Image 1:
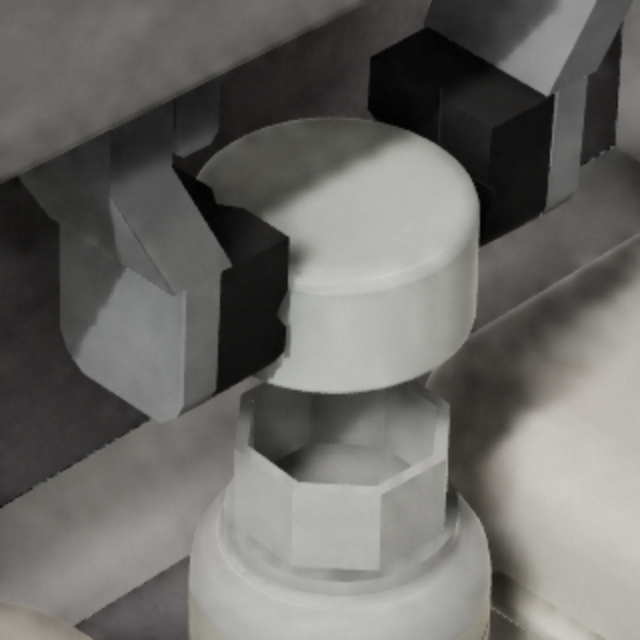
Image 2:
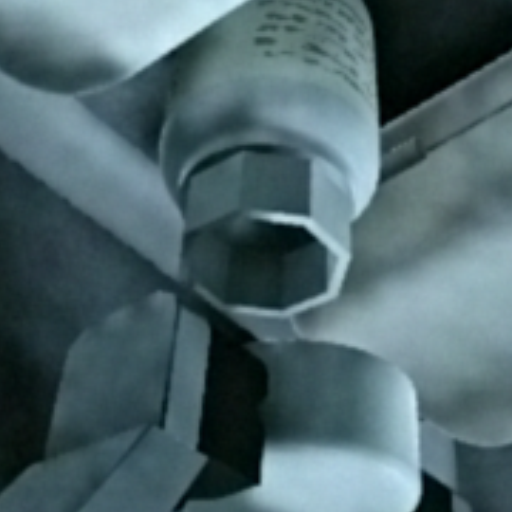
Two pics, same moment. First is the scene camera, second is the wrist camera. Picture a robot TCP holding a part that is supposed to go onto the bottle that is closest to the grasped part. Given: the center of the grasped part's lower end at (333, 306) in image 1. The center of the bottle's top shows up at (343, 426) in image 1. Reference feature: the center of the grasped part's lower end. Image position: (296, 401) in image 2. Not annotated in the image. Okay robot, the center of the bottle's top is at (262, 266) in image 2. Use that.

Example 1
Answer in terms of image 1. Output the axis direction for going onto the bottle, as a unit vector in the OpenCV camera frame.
[-0.06, 0.77, 0.63]
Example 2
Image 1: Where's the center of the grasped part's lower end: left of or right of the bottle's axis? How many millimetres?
Left, 1 mm
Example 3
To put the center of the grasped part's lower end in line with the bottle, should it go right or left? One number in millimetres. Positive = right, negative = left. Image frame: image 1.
1
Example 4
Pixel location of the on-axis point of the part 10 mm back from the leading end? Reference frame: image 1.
(334, 229)
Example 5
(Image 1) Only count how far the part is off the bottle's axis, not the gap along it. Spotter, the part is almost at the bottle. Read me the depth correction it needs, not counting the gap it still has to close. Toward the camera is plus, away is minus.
-5 mm
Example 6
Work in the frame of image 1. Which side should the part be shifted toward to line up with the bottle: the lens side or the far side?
the far side
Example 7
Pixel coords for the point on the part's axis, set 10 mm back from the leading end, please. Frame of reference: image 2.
(294, 472)
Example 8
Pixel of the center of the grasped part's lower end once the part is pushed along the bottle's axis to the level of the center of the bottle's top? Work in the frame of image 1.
(331, 457)
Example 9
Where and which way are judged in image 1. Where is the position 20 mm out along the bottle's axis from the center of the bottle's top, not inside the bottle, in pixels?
(346, 276)
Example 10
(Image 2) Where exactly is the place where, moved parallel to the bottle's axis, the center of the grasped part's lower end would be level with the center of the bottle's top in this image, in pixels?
(300, 275)
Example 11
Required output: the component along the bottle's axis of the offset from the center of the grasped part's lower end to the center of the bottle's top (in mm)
20 mm
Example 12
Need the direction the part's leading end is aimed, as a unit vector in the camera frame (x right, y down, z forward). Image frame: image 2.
[0.02, -0.67, 0.74]
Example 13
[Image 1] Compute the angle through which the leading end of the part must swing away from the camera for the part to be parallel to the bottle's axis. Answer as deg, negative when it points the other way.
0
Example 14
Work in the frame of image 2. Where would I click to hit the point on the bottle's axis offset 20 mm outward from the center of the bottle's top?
(254, 392)
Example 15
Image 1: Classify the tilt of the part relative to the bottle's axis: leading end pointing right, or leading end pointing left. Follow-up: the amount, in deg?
0°
